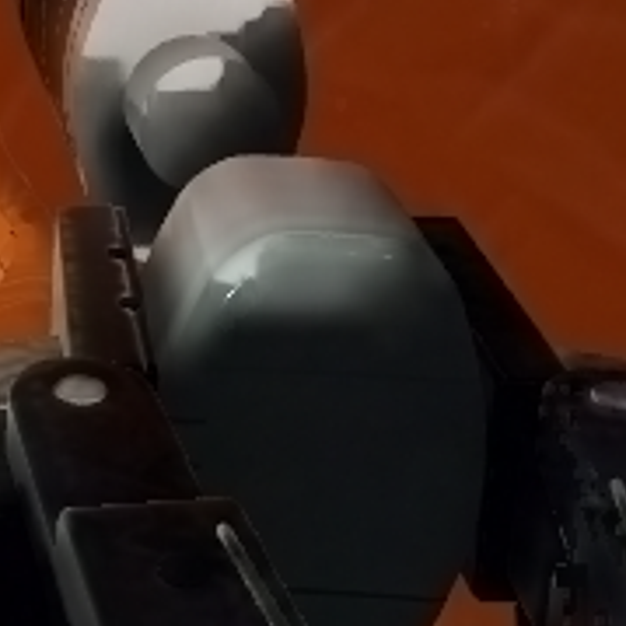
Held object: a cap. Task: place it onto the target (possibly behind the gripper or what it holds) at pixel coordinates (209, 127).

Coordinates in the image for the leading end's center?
[272, 371]
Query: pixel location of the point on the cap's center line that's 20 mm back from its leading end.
[312, 480]
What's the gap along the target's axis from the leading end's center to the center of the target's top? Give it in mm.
41.8 mm
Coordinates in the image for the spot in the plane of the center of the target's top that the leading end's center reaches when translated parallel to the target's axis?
[188, 223]
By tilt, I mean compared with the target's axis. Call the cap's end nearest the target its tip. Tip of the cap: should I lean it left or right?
Left.
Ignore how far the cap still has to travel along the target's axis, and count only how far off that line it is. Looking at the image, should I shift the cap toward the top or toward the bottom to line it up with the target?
Shift it toward the top of the image.
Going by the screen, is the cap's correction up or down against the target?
The correction is up on the screen.
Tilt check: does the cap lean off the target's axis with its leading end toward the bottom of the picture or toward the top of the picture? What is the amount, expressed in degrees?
Up, 1.6°
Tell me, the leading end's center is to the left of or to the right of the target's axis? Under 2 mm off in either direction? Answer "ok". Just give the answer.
Left
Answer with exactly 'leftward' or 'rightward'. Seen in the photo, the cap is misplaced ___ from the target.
leftward
